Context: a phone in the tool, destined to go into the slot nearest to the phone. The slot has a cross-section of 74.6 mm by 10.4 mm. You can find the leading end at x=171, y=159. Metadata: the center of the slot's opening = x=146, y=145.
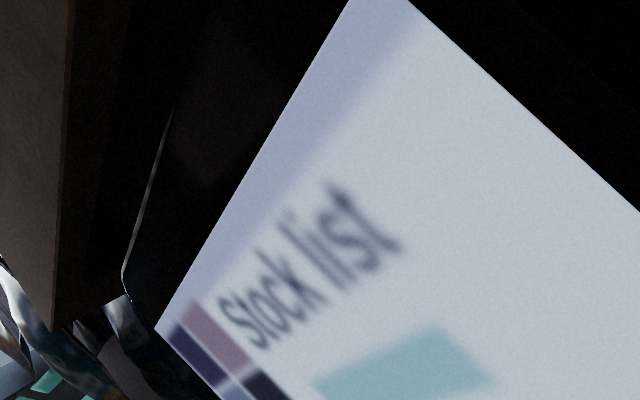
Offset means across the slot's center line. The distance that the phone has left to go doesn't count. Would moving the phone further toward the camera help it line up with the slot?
Yes
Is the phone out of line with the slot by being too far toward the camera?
No
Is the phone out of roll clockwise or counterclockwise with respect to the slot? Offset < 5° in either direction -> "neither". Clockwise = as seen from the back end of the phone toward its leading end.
neither
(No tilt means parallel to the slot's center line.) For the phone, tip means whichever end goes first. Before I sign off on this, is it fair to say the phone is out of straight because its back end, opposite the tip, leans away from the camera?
Yes
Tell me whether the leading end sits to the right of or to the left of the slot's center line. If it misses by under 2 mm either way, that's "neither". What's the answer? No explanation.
neither
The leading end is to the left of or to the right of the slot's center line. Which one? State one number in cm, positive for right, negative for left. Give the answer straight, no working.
0.14
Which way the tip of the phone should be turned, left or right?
It should be turned to the right.
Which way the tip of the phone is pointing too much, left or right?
It points too much to the left.
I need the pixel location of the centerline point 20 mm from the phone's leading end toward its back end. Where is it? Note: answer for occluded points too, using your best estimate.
x=276, y=265
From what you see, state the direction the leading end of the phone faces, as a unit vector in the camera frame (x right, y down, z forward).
[-0.71, -0.70, 0.06]
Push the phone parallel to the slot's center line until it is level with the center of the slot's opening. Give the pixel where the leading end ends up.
x=162, y=147
